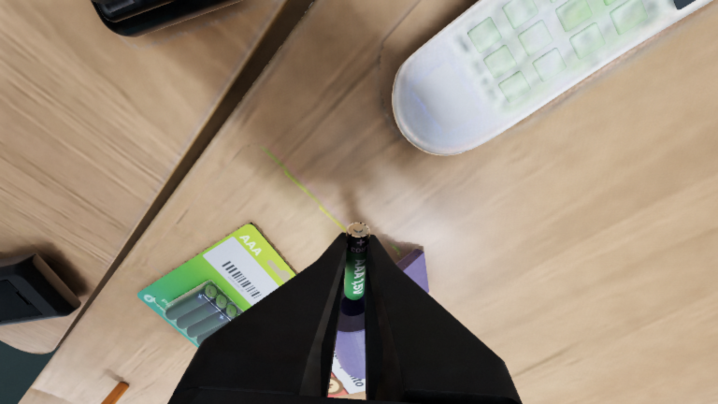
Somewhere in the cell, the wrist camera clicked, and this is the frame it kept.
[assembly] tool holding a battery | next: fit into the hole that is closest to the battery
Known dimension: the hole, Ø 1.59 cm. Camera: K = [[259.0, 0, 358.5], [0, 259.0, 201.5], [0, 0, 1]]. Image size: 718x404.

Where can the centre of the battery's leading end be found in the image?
[354, 291]
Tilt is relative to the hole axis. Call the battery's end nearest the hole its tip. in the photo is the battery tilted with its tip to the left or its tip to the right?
left
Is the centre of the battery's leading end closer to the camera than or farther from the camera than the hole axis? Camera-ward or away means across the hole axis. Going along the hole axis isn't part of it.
farther
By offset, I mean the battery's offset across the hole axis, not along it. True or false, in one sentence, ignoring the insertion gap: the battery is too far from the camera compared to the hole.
True, it is too far from the camera.
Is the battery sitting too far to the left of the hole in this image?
No
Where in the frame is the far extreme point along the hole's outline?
[352, 293]
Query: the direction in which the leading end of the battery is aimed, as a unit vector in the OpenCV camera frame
[-0.05, 0.81, 0.59]
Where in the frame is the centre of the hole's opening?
[354, 303]
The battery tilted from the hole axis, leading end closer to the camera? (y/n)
no
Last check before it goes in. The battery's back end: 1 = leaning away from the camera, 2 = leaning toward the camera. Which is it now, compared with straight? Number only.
2
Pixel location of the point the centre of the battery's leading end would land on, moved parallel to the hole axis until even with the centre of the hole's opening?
[355, 297]
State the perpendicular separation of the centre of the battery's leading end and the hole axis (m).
0.004
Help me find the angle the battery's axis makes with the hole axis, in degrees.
19
